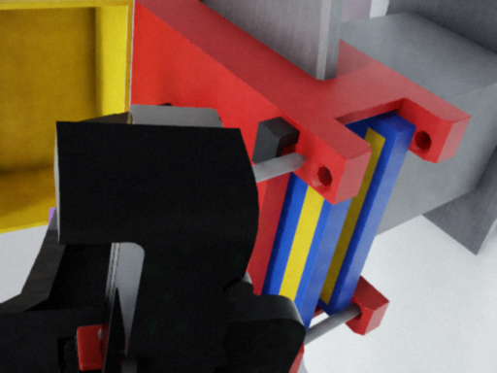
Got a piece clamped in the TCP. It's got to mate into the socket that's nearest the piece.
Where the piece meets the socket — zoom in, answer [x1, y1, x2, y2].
[250, 110, 360, 220]
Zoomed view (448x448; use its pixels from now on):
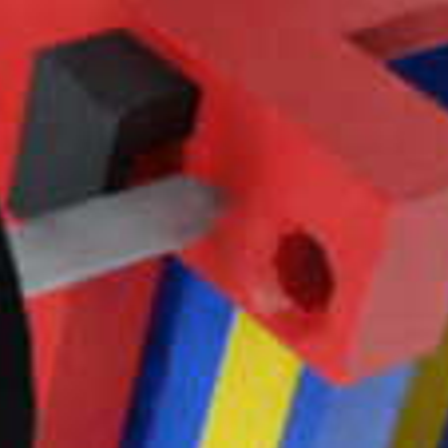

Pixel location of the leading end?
[220, 197]

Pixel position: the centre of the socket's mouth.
[288, 276]

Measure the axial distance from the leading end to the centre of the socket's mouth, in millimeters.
1.4

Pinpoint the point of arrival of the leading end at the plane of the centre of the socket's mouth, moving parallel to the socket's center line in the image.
[231, 193]

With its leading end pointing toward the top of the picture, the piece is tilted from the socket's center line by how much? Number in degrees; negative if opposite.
0

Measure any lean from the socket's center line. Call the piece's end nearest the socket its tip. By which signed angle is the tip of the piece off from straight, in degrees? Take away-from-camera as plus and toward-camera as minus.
+4°

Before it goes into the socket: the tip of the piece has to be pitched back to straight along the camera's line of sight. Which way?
Toward the lens

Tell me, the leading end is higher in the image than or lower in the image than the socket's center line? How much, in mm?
8.7 mm higher

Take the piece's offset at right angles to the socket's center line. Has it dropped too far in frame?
No

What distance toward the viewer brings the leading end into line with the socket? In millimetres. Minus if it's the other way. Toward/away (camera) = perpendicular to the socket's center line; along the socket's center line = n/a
3.6
